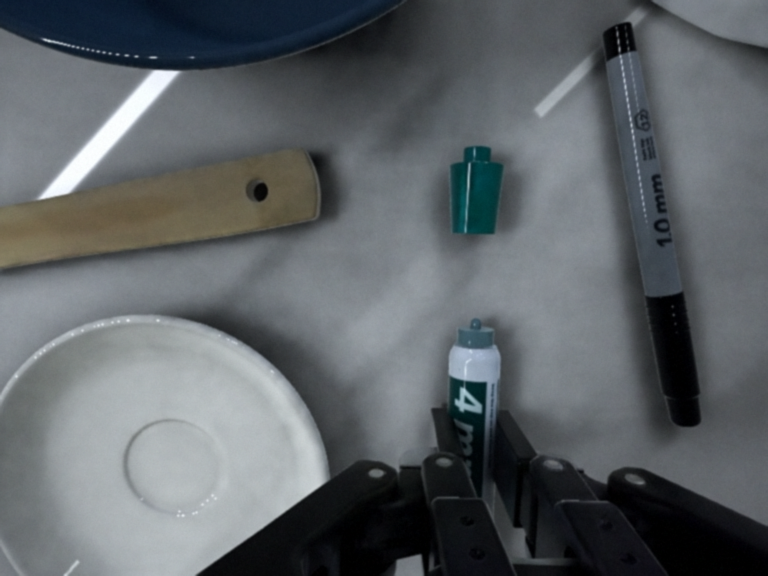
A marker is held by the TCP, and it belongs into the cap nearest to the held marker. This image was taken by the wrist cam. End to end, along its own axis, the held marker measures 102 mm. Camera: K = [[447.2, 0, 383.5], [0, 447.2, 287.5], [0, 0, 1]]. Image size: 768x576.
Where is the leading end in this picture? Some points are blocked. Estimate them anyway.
(476, 318)
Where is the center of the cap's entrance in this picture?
(473, 233)
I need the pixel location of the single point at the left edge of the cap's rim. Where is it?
(453, 233)
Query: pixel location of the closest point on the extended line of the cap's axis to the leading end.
(468, 317)
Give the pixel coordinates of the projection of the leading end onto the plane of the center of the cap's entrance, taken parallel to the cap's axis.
(480, 233)
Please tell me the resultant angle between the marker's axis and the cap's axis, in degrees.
2.7
